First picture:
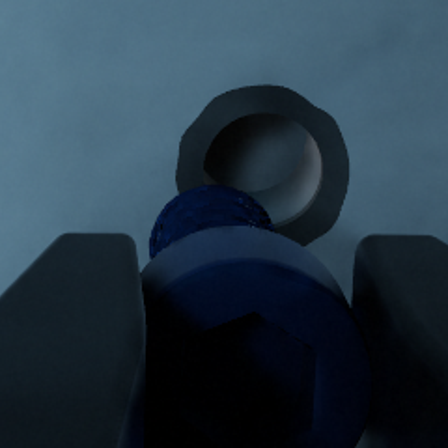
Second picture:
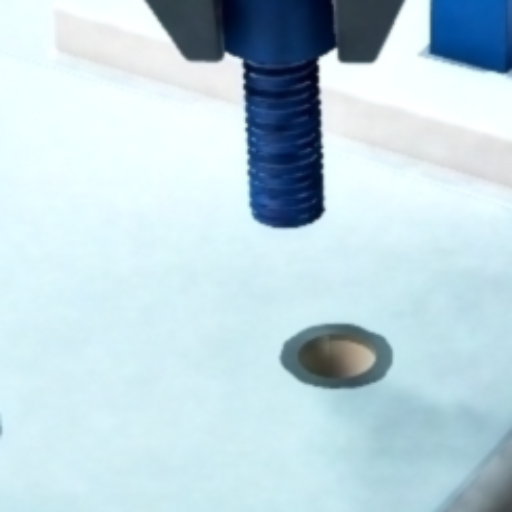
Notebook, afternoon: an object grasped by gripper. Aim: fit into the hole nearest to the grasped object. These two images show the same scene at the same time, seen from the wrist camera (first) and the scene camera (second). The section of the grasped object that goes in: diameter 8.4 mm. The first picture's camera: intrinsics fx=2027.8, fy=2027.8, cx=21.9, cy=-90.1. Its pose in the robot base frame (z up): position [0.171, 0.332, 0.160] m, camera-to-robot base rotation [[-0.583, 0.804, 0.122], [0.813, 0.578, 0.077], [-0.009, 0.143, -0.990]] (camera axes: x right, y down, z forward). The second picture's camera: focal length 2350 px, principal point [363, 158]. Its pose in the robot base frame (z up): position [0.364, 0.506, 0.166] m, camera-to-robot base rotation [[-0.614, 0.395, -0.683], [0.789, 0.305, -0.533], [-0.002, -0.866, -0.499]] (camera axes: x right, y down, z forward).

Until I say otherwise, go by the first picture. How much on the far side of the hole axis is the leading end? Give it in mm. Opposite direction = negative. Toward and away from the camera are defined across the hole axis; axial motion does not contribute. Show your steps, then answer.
The first picture: leading end at [212, 245], hole at [263, 171]
The second picture: leading end at [287, 211], hole at [336, 355]
Let g be the gap along the axis, d the offset away from the first picture's camera, and s the offset to the right in the first picture
s ≈ -4.9 mm
In the first picture it looks 3.3 mm out along the axis: 0.29 g + 0.96 d + 0.05 s = 3.3
In the second picture it looks 15.7 mm out along the axis: 0.82 g - 0.55 d + 0.16 s = 15.7
Solving: g = 18.8 mm, d = -2.0 mm
Answer: -2.0
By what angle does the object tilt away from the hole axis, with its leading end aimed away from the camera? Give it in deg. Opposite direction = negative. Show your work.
If it were straight, the object would be seen about 18° from end-on
It's seen about 14° from end-on
Its tail end leans 18 - 14 = 4° toward the camera, so its leading end points away from the camera
Answer: 4
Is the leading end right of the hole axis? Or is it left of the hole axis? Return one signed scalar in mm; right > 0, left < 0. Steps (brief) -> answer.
Leading end at [212, 245], hole at [263, 171]
Gap along the axis ≈ 18.8 mm
Pushed straight in, it lands at [191, 167]
Its miss has a component of 66.9 px left
Scale that way ≈ 13.61 px/mm
Offset = 66.9 / 13.61 = 4.9 mm
Answer: -4.9
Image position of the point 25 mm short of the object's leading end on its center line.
[244, 356]
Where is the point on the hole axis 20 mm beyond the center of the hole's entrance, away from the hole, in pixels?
[297, 255]
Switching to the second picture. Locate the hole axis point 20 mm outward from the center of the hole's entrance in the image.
[335, 204]
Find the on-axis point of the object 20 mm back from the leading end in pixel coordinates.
[281, 42]
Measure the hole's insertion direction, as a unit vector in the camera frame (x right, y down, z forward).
[0.00, 0.87, 0.50]
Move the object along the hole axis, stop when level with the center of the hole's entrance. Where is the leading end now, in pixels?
[290, 353]
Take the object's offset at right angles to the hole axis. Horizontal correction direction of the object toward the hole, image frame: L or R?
R
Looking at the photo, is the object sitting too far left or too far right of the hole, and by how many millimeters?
Too far left, 5.3 mm
